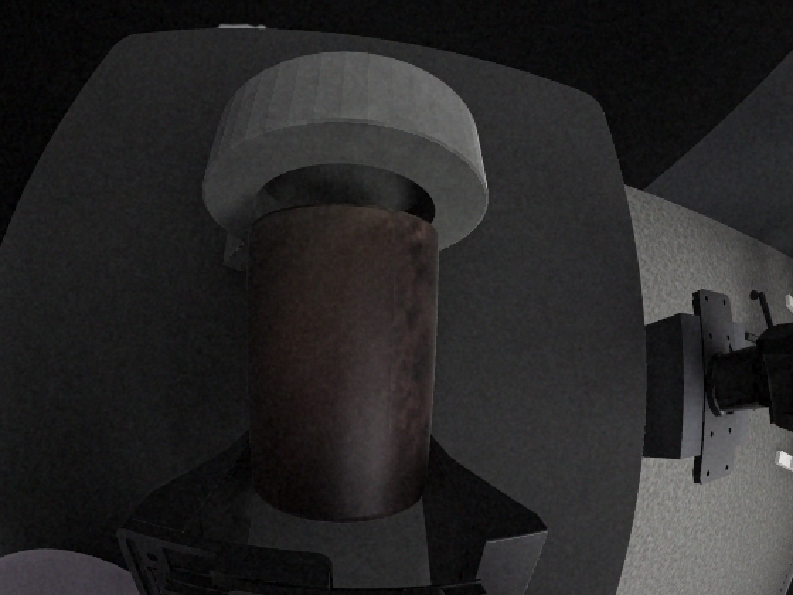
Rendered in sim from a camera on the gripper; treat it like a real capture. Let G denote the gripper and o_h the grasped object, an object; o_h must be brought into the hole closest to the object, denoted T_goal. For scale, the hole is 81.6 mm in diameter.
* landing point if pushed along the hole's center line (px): (344, 213)
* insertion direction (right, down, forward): [0.01, -0.94, 0.35]
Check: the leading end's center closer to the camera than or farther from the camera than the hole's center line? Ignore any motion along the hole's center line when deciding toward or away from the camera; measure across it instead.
closer
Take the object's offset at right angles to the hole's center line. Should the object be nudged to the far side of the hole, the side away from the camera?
Yes
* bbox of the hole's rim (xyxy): [254, 163, 435, 251]
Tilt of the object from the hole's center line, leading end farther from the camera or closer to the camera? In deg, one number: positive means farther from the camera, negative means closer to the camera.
-7.5
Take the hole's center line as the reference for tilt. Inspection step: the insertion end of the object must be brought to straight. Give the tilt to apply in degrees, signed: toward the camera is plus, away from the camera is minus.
-7.5°
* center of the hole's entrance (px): (344, 216)
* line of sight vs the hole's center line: 62.3°
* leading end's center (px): (343, 237)
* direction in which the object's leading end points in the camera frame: [0.01, -0.97, 0.22]
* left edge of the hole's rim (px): (255, 214)
